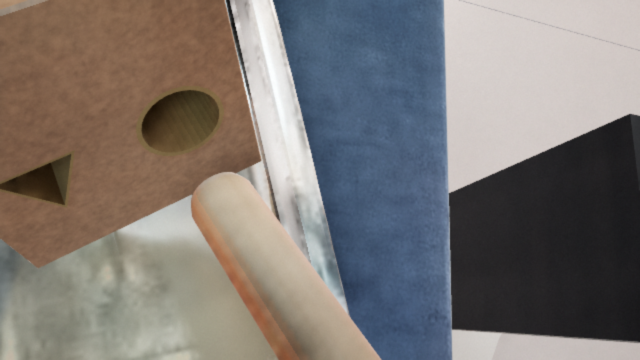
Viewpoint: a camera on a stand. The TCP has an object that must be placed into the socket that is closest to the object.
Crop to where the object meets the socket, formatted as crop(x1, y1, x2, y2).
crop(40, 20, 380, 360)
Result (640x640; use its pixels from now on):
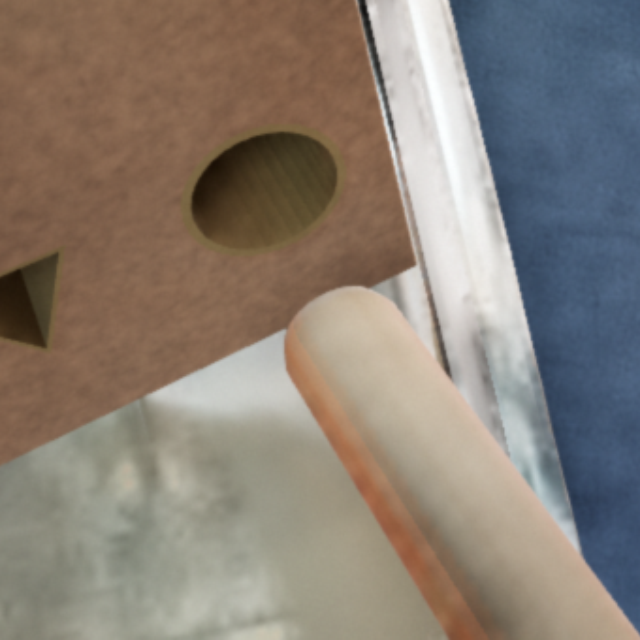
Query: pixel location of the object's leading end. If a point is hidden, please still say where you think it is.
(326, 316)
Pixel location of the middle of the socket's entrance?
(267, 193)
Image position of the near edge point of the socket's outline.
(238, 142)
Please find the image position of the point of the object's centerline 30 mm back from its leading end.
(447, 495)
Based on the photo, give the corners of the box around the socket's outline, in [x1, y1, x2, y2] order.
[191, 132, 337, 249]
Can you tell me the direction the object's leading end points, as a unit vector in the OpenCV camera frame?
[-0.56, -0.65, 0.52]
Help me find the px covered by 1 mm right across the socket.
7.1
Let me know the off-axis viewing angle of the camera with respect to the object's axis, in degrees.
52 degrees
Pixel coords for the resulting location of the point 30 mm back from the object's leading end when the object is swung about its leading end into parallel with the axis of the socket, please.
(434, 507)
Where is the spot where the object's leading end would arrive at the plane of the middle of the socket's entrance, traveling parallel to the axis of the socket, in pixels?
(254, 188)
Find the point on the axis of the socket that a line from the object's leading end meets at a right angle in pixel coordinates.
(339, 319)
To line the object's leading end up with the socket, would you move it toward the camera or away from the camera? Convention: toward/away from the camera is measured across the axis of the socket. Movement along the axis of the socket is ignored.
Away
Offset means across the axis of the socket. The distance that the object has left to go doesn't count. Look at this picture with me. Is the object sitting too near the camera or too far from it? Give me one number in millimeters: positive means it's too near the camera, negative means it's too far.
+1.9 mm
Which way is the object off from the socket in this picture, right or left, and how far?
Left, 1.2 mm
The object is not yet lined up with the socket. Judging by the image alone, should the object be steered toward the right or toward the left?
Toward the right
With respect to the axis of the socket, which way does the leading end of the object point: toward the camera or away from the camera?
Away
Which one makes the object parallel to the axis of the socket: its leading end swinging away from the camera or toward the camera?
Toward
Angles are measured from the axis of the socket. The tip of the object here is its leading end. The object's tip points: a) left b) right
a
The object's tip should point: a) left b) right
b
